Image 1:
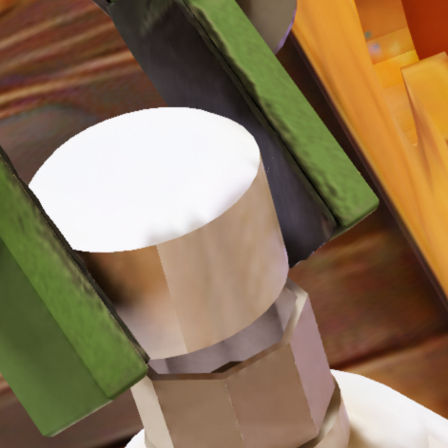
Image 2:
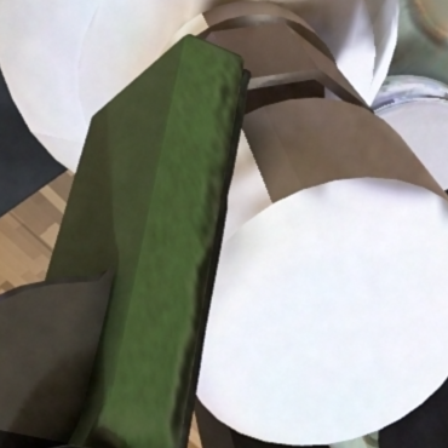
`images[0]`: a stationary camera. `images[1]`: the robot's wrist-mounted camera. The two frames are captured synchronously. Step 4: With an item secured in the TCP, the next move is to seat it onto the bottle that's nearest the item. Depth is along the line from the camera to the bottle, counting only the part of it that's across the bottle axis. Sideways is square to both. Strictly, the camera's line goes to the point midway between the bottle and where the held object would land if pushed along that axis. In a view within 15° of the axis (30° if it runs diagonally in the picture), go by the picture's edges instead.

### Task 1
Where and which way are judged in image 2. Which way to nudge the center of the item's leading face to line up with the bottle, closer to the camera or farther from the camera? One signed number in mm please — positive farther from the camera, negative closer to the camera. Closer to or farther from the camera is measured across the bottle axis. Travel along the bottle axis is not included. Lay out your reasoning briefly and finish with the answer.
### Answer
Image 2: leading end at (297, 218), bottle at (281, 164)
Image 1: leading end at (172, 287), bottle at (212, 319)
Let g be the gap along the axis, d the offset away from image 2's camera, and s the offset to the right in image 2
s ≈ -1.3 mm
In image 2 it looks 6.8 mm out along the axis: 0.56 g + 0.83 d + 0.01 s = 6.8
In image 1 it looks 5.9 mm out along the axis: 0.81 g + 0.05 d - 0.59 s = 5.9
Solving: g = 6.1 mm, d = 4.1 mm
So: -4.1

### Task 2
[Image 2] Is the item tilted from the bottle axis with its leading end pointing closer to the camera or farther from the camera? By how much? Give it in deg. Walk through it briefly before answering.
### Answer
Leading end at (297, 218)
20 mm back along its center line: (346, 328)
If it were straight, that would be at (352, 329)
The difference has a component of 3.5 px closer to the camera
At about 7.29 px/mm, that's 3.5 / 7.29 = 0.5 mm
Its tail end leans asin(0.5 / 20) = 1° that way, so its leading end points farther from the camera
So: 1° farther
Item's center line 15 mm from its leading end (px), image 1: (147, 199)
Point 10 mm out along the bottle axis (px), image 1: (194, 263)
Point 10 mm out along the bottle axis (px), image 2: (303, 207)
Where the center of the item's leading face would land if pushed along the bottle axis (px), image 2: (283, 191)
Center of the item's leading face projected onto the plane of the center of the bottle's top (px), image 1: (183, 321)

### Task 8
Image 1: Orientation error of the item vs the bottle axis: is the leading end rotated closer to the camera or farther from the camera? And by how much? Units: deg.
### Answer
1° closer
